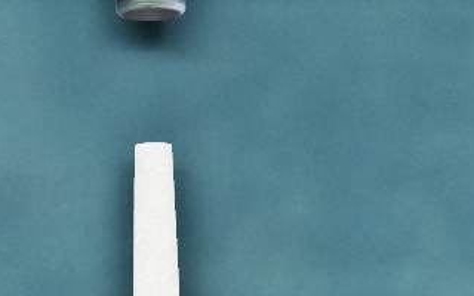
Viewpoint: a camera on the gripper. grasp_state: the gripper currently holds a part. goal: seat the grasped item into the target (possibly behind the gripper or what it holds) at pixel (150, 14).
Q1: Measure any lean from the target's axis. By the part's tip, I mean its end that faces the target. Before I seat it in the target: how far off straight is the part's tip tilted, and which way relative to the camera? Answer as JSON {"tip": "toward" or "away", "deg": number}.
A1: {"tip": "away", "deg": 7}
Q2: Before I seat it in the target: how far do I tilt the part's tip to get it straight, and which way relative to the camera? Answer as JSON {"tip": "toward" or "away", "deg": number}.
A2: {"tip": "toward", "deg": 7}
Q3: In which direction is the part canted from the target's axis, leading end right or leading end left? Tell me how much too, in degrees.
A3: 0°
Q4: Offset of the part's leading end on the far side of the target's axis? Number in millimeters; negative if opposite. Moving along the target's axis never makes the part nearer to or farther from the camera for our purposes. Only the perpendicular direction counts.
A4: -0.2
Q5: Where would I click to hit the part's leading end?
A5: (153, 145)
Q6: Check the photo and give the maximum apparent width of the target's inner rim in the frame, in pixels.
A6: 58 px
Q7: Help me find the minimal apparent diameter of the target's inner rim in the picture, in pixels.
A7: 12 px
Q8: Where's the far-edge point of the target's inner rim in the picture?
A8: (150, 20)
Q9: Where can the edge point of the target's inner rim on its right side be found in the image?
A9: (179, 14)
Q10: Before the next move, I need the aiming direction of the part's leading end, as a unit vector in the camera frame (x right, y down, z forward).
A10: [-0.02, -1.00, -0.05]
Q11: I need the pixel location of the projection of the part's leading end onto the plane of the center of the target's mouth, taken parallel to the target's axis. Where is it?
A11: (151, 14)
